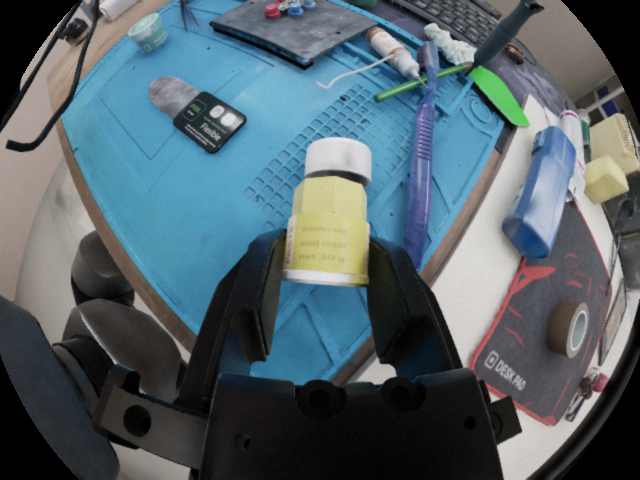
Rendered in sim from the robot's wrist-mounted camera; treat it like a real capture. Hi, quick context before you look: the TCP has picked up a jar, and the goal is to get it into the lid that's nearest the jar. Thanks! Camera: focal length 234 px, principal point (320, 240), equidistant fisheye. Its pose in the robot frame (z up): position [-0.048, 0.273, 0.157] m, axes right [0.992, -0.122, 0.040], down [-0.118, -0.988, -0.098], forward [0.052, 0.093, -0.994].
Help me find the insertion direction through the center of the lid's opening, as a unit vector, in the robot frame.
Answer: [0.20, 0.98, 0.02]

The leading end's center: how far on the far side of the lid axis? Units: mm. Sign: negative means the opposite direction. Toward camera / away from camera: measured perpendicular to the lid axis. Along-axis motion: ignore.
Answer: -20.1

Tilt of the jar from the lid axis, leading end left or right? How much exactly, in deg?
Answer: 0 deg

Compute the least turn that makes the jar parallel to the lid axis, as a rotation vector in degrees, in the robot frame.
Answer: [7, -1, 0]

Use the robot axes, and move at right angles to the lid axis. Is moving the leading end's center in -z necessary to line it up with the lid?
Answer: yes

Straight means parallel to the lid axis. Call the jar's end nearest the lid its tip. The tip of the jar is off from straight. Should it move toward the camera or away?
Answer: toward

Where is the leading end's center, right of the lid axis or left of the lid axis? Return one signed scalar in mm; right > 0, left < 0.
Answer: -2.6

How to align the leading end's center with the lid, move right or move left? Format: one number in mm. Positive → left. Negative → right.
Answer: -2.6

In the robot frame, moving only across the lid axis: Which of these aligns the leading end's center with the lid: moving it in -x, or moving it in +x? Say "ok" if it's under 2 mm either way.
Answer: +x

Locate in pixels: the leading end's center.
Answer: (331, 192)

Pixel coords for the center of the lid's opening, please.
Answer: (337, 182)

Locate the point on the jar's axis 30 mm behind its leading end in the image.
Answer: (326, 263)

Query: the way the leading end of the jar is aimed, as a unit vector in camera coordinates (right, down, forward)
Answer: [0.08, -0.98, 0.19]

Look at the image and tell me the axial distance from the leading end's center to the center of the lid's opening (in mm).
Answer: 11.6 mm

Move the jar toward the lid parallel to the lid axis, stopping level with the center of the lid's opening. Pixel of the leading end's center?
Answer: (332, 166)
